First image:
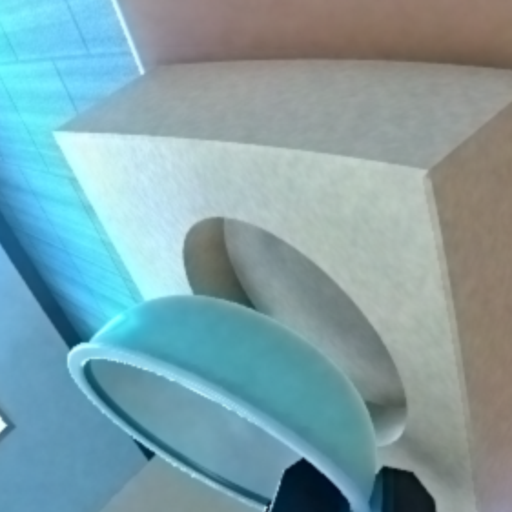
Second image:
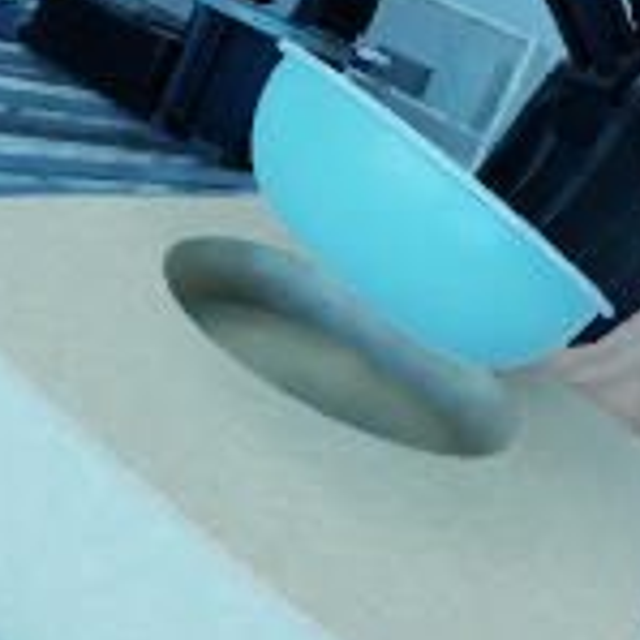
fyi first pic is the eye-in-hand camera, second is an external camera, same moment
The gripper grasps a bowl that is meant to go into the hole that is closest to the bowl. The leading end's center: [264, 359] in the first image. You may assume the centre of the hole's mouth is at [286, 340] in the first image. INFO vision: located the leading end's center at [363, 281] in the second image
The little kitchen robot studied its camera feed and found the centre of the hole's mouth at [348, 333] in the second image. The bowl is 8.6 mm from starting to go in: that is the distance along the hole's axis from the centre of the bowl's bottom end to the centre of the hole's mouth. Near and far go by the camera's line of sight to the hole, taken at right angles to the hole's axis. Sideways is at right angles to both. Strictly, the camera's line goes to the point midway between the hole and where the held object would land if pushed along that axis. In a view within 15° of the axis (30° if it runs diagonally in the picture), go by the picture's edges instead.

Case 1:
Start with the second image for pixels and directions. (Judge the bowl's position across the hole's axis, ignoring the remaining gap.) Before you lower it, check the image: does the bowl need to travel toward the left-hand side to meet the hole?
No

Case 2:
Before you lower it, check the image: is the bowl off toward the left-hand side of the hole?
Yes

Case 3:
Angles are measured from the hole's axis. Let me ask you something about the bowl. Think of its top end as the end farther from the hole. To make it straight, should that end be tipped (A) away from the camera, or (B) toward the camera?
B

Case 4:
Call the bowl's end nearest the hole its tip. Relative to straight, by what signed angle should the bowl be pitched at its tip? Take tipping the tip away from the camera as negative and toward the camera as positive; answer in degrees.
-7.7°

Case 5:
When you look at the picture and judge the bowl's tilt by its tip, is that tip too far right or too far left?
The tip is too far left.

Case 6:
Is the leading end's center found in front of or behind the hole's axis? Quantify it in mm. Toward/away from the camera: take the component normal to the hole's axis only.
behind, 3.1 mm
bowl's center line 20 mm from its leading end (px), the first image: [220, 436]
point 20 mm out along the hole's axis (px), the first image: [226, 398]
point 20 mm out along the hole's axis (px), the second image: [400, 230]
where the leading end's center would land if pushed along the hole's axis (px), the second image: [341, 323]
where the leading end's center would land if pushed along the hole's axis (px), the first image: [290, 335]
